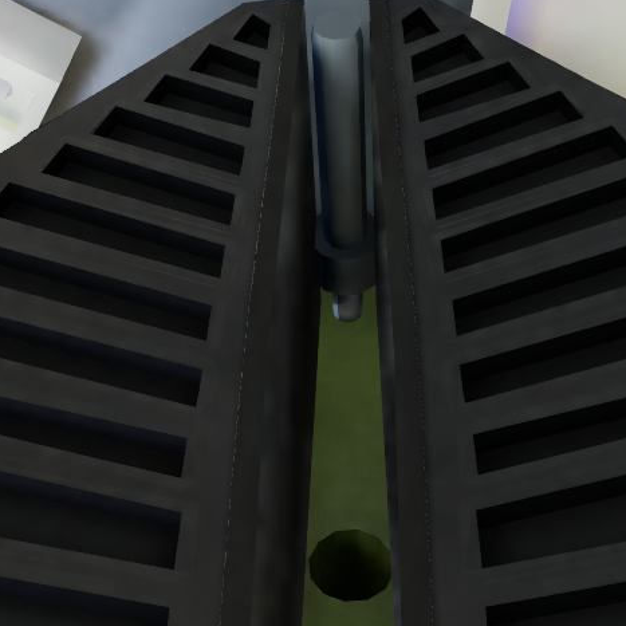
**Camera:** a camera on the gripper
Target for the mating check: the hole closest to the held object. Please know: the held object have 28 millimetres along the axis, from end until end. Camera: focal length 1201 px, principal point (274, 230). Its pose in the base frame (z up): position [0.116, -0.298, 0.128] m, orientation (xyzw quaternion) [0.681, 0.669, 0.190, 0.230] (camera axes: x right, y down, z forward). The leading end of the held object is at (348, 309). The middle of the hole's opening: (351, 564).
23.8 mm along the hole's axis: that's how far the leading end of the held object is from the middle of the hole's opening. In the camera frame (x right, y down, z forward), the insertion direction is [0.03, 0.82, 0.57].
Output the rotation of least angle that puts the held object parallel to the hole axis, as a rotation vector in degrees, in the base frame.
[0, -9, -1]

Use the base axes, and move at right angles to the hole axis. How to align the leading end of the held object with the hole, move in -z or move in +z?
+z

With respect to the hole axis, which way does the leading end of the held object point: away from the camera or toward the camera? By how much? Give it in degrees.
9 degrees away

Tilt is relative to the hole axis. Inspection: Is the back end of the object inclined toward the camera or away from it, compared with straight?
The back end is inclined 9° toward the camera.
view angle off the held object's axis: 42 degrees

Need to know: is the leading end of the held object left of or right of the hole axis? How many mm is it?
0.3 mm left

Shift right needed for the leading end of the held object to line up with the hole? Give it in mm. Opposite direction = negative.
0.3

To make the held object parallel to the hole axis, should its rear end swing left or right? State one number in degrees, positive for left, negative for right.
-1
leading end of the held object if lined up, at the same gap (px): (351, 361)

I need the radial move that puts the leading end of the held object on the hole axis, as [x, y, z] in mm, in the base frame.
[0.0, 0.3, 6.5]

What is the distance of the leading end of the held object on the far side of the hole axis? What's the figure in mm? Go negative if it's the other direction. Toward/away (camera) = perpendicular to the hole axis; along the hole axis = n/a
6.5

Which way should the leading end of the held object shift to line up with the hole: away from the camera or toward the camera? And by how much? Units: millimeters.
6.5 mm toward
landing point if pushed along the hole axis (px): (347, 509)

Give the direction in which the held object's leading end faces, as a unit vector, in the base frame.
[0.99, 0.02, -0.16]
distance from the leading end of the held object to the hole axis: 6.5 mm
